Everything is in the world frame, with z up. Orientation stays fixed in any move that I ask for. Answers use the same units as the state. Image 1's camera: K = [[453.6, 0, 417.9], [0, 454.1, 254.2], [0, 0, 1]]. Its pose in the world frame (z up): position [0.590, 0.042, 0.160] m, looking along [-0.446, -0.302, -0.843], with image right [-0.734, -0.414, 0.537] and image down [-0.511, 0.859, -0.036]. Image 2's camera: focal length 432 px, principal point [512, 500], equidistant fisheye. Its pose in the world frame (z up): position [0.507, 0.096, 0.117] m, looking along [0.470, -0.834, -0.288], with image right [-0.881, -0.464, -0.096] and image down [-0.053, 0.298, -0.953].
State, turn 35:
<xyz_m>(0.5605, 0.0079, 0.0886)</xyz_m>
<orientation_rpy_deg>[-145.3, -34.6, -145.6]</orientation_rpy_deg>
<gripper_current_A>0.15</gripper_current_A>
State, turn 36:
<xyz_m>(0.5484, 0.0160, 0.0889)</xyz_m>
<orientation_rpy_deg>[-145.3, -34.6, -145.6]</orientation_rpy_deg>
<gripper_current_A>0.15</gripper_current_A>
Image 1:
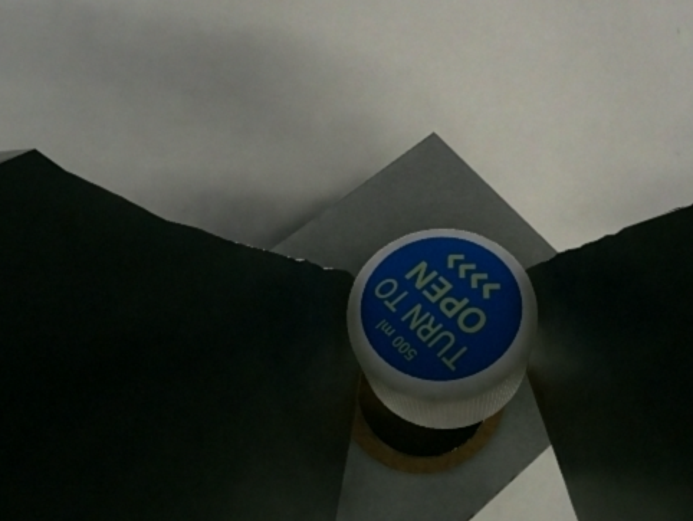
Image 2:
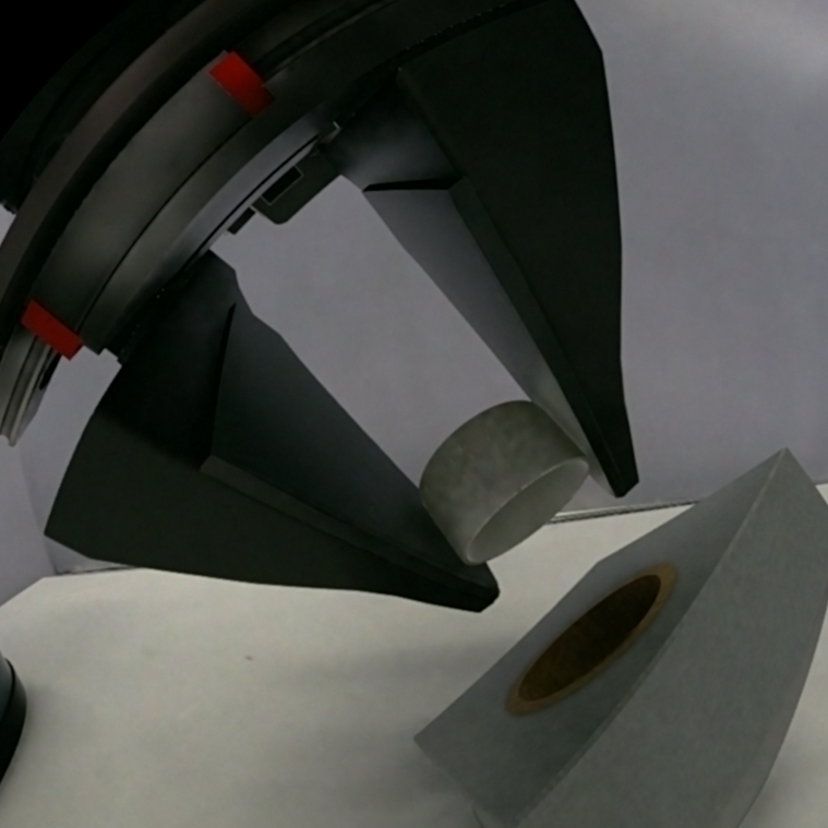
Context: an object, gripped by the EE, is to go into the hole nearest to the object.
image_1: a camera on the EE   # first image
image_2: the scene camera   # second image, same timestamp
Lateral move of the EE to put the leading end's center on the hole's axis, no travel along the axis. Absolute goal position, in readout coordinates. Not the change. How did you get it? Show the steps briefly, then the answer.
Now at (0.5484, 0.0160, 0.0889)
Move by (0.0030, 0.0059, -0.0027)
x: 0.5484 + 0.0030 = 0.5514
y: 0.0160 + 0.0059 = 0.0219
z: 0.0889 - 0.0027 = 0.0862
Answer: (0.5514, 0.0219, 0.0862)

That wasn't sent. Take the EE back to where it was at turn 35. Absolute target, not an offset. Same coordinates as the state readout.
(0.5605, 0.0079, 0.0886)
